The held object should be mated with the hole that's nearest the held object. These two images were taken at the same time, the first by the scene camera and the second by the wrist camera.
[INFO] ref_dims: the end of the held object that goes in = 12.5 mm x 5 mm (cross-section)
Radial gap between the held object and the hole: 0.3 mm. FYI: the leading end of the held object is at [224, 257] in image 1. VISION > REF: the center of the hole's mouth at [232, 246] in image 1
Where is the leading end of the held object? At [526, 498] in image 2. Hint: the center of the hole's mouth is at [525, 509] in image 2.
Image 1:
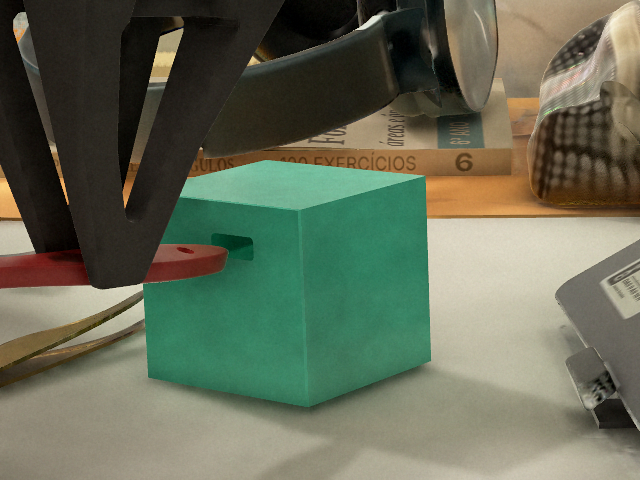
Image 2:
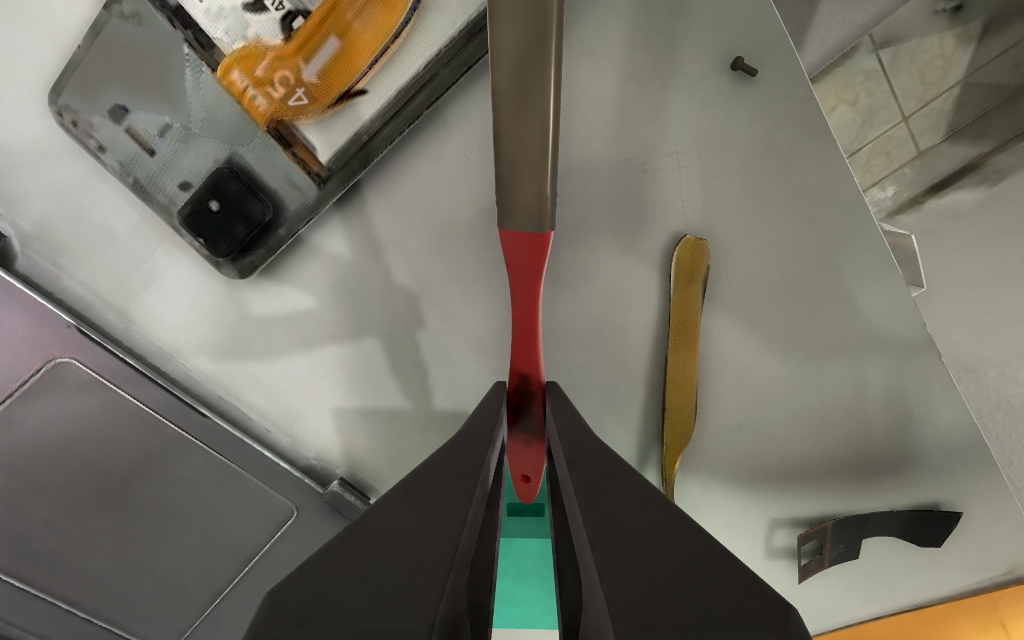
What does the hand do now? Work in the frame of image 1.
Tilt the held object's rear end 8 degrees down in the image and 3 degrees away from the camera, pivoting on its leading end. Twist it 14 degrees counterclockwise, as seen from its rear end. Shift the held object 2 mm up in the image and 1 mm toward the camera. Then guide it straight in.
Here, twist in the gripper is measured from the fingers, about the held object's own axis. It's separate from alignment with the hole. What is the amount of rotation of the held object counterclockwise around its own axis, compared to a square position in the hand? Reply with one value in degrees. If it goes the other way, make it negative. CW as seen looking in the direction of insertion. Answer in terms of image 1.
-14
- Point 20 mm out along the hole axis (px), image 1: [175, 262]
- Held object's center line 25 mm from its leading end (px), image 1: [152, 262]
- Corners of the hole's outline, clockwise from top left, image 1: [210, 232], [252, 237], [253, 261], [212, 255]
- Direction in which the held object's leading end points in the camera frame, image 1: [0.62, -0.04, 0.78]
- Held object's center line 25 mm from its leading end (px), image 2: [526, 450]
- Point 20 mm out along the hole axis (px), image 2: [525, 465]
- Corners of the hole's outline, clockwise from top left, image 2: [506, 502], [544, 502], [545, 517], [505, 516]
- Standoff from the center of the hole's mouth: 3 mm
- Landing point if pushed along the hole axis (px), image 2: [526, 504]
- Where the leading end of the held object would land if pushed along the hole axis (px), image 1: [231, 255]
